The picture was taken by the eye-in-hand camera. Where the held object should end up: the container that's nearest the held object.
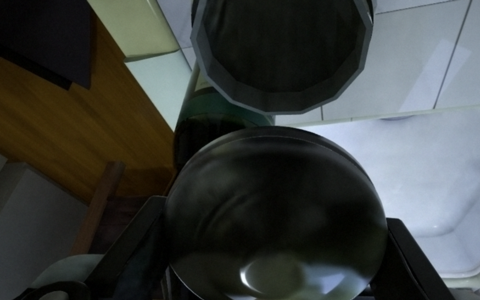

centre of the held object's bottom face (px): (272, 222)
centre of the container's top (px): (279, 53)
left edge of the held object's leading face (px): (171, 217)
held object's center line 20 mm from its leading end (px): (271, 267)

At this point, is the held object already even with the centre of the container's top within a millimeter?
no
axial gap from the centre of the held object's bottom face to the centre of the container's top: 51.3 mm
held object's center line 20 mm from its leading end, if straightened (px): (269, 285)
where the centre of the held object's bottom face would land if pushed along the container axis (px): (278, 110)
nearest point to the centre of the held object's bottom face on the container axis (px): (272, 179)

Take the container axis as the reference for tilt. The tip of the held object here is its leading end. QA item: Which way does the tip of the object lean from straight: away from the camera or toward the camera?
The tip leans 29° away from the camera.

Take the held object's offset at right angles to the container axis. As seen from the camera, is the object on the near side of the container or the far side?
far

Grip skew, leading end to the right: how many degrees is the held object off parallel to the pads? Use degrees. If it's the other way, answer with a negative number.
0
